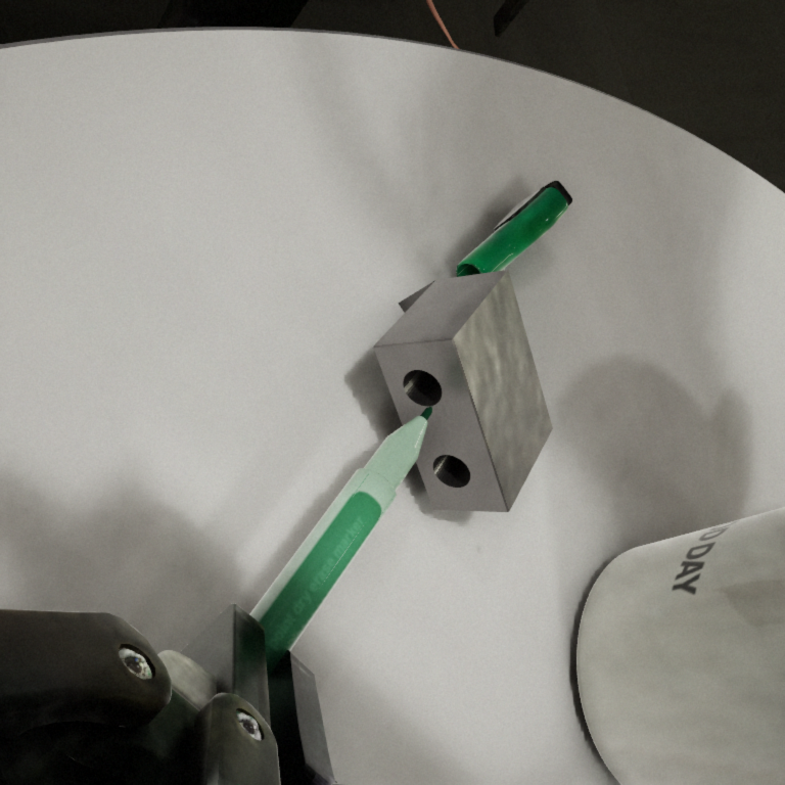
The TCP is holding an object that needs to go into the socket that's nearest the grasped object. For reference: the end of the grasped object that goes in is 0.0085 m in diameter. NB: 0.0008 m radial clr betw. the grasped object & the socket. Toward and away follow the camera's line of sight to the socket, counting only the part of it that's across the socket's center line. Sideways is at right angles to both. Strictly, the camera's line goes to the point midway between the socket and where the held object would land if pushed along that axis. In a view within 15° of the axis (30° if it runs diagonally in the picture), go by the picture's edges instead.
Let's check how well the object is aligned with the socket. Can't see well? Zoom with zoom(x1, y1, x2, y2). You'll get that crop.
zoom(340, 320, 530, 510)
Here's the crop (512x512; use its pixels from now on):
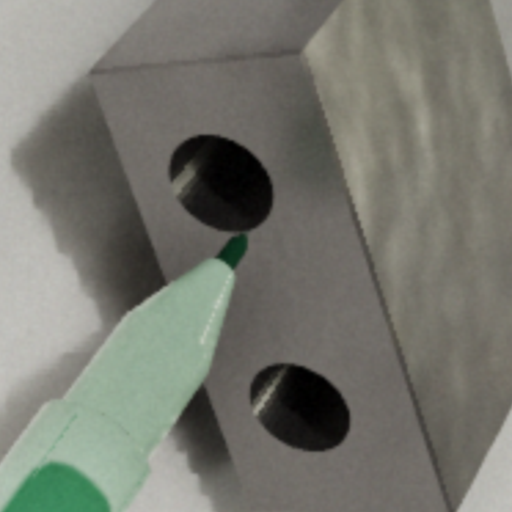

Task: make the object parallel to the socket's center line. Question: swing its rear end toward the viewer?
Yes

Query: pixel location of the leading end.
(249, 229)

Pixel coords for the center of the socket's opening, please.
(220, 184)

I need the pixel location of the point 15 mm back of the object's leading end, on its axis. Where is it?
(159, 354)

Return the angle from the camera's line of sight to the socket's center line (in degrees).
41

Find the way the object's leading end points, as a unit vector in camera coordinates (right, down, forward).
[0.52, -0.68, 0.53]

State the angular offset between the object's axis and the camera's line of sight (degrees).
57

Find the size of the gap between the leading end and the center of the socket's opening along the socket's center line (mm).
4.4

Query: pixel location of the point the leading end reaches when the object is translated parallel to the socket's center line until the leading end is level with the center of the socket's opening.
(269, 202)

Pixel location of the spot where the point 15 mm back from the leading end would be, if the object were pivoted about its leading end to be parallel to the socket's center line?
(174, 328)
